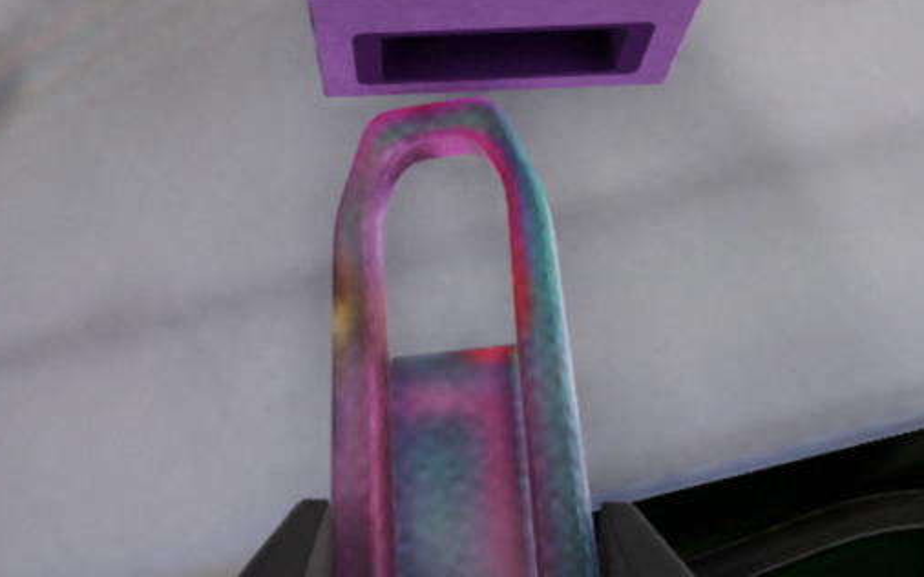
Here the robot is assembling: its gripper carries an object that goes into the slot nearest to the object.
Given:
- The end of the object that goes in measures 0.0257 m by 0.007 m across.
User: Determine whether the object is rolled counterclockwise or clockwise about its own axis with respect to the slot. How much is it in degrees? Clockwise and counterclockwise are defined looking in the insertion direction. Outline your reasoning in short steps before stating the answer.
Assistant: Across its leading end, its midline runs from x=373, y=123 to x=498, y=102
Matched to the slot, that would run from x=370, y=116 to x=499, y=110
So it's rolled about 15° counterclockwise
So: Counterclockwise, 15°
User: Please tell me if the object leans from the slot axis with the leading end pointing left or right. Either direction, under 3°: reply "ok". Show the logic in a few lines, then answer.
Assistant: Leading end at x=435, y=113
50 mm back along its center line: x=461, y=532
If it were straight, that would be at x=461, y=532
The difference has a component of 0.6 px right
At about 9.45 px/mm, that's 0.6 / 9.45 = 0.1 mm
Its back end leans asin(0.1 / 50) = 0° that way
So: ok
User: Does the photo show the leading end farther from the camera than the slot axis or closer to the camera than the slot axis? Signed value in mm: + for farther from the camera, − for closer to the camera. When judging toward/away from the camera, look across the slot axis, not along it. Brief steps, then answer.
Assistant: Leading end at x=435, y=113, slot at x=501, y=54
Gap along the axis ≈ 1.1 mm
Pushed straight in, it lands at x=435, y=105
Its miss has a component of 45.4 px farther from the camera
Scale that way ≈ 3.95 px/mm
Offset = 45.4 / 3.95 = 11.5 mm
So: 11.5
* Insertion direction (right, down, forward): [-0.05, -0.90, 0.44]
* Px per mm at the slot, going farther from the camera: 4.3
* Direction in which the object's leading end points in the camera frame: [-0.05, -0.90, 0.43]
